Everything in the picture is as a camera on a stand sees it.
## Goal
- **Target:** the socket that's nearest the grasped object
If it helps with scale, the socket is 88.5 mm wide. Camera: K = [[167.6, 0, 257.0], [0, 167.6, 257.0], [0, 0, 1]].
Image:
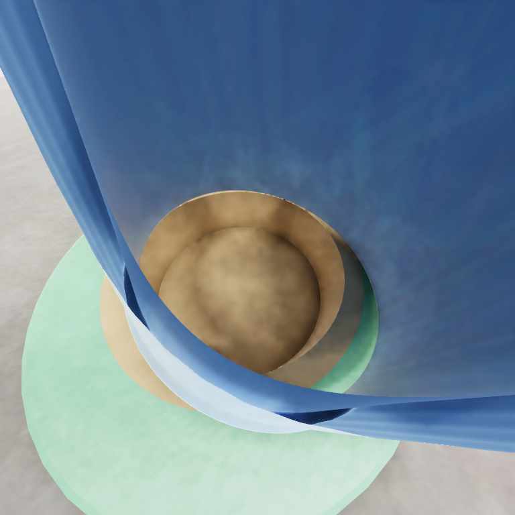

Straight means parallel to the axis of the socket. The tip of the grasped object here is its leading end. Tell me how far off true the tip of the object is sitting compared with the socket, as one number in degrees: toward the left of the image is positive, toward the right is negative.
13.1°

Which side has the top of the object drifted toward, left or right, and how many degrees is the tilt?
Right, 13.1°

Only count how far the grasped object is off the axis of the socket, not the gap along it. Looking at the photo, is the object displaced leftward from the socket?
No

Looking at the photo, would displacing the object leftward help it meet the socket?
Yes

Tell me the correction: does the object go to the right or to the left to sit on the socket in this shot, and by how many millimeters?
To the left, 13.2 millimeters

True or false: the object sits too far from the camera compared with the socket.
False

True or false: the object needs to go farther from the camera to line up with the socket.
True
